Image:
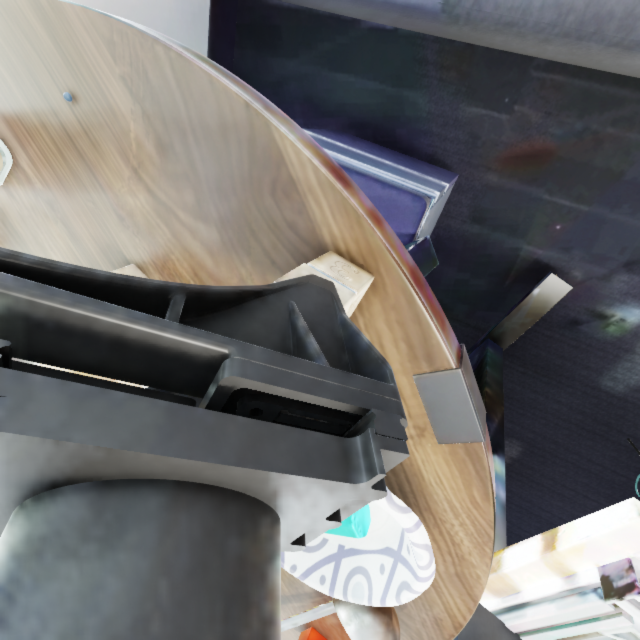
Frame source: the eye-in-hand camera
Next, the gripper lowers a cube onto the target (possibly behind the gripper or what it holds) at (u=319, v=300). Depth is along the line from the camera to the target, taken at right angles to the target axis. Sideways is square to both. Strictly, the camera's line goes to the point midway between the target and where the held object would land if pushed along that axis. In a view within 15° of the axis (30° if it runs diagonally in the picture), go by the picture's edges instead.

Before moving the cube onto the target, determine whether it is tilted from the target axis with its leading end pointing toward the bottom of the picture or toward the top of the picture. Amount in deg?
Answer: 1° up
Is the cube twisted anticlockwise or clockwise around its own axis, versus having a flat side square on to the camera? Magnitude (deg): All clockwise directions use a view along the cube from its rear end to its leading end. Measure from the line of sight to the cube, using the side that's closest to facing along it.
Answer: 16° anticlockwise
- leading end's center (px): (319, 300)
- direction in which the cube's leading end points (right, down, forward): [0.39, -0.44, 0.81]
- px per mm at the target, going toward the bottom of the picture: 2.0
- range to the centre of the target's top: 18.2 cm
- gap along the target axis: 0.0006 m
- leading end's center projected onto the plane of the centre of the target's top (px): (319, 300)
